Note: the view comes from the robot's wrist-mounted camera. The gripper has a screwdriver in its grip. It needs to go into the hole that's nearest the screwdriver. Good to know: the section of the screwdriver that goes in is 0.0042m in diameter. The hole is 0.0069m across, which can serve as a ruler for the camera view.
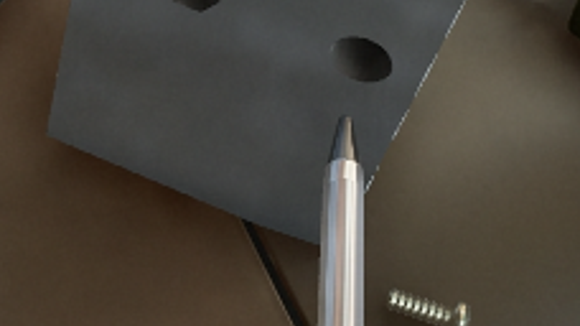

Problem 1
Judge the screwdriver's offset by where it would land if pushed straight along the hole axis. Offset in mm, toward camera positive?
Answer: -5.0 mm

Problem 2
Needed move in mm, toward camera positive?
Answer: 5.0 mm

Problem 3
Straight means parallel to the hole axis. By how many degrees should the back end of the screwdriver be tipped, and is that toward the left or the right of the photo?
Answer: 15°, toward the left.

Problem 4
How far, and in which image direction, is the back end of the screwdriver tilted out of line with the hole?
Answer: 15° to the right

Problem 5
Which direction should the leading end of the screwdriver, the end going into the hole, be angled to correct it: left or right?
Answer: right

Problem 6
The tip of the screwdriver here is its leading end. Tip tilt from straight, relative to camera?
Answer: 4° away from the camera.
